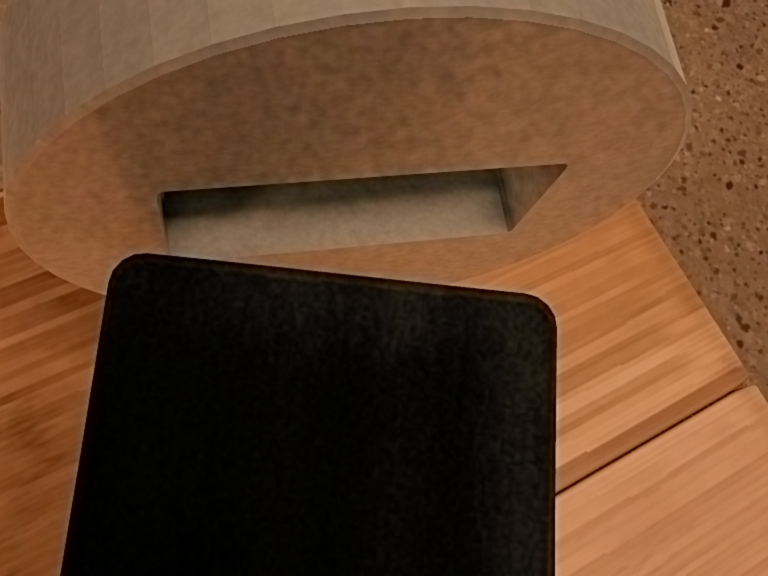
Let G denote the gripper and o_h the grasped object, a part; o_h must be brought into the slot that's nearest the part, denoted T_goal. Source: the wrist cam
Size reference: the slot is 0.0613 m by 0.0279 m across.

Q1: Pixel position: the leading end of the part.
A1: (333, 292)
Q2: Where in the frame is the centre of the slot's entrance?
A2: (360, 215)
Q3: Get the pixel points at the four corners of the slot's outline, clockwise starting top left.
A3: (155, 192), (571, 163), (509, 232), (167, 263)
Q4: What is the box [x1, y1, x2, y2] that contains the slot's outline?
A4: [155, 163, 571, 263]
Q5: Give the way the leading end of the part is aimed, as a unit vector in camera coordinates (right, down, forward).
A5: [0.07, -0.96, 0.27]
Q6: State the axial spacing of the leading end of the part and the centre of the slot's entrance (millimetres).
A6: 14 mm
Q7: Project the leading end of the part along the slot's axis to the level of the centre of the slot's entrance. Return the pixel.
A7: (320, 208)
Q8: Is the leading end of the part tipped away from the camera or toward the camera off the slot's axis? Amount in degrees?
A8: Toward, 0.9 degrees
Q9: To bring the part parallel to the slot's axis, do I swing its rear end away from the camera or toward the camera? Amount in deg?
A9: Toward, 0.9 degrees
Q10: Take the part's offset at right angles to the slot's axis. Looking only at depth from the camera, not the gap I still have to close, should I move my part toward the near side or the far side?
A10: Toward the far side.
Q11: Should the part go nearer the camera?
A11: No
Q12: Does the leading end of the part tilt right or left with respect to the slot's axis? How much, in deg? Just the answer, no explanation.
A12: Right, 13.3 degrees
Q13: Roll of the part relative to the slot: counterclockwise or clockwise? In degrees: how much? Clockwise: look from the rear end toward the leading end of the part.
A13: Counterclockwise, 4.8 degrees
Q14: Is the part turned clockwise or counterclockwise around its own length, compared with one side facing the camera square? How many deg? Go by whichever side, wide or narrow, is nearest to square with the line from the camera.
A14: Clockwise, 1.6 degrees
